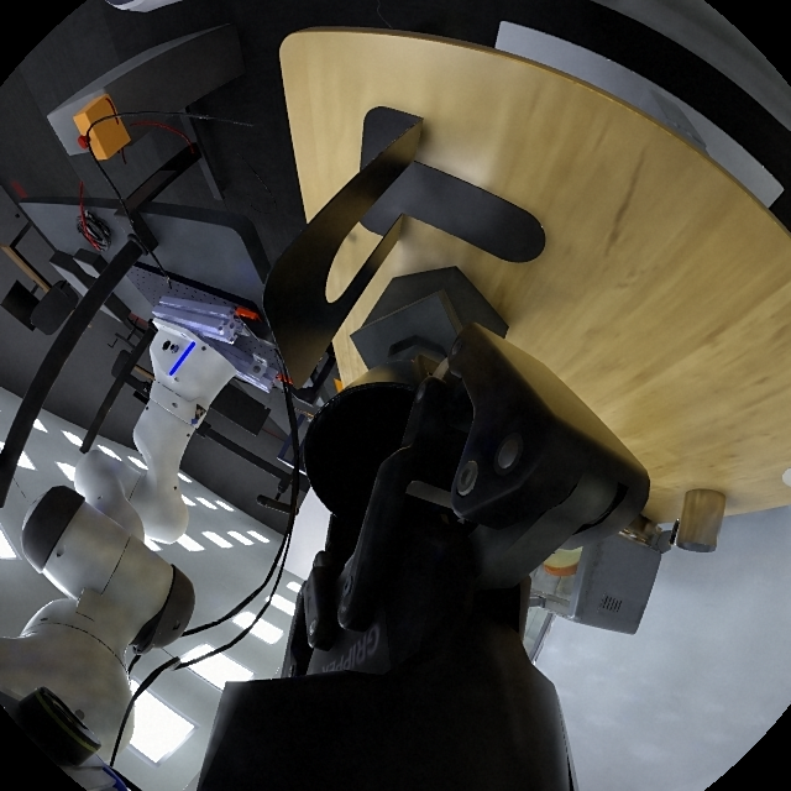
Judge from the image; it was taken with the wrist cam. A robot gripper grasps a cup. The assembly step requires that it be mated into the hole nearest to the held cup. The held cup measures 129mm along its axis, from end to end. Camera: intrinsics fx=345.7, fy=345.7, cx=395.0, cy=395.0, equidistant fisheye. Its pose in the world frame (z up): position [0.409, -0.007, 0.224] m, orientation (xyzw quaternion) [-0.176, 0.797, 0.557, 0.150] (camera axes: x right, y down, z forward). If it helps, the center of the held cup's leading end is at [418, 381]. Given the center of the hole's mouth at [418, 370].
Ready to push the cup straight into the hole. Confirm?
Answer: No. Swing the cup's rear end 10° left and 9° down in the image, pivoting on its leading end. Move the cup 4.5 mm left and 1.1 mm up in the image. Then push it straight in.
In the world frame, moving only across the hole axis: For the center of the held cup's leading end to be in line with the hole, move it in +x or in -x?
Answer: +x
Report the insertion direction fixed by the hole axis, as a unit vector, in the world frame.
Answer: [-0.05, 0.61, -0.79]
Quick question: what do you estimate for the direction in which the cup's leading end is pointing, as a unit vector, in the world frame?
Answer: [0.05, 0.76, -0.65]
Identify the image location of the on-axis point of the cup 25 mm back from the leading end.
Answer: [414, 391]
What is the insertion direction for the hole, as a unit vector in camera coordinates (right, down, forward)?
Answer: [0.32, -0.45, 0.83]
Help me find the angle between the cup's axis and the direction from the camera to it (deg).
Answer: 18
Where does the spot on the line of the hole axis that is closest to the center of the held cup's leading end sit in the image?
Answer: [412, 378]
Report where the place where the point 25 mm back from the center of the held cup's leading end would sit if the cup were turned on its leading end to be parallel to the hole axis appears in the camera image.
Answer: [408, 395]
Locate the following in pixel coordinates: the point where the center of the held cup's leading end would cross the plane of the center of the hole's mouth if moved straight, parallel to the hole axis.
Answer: [423, 372]
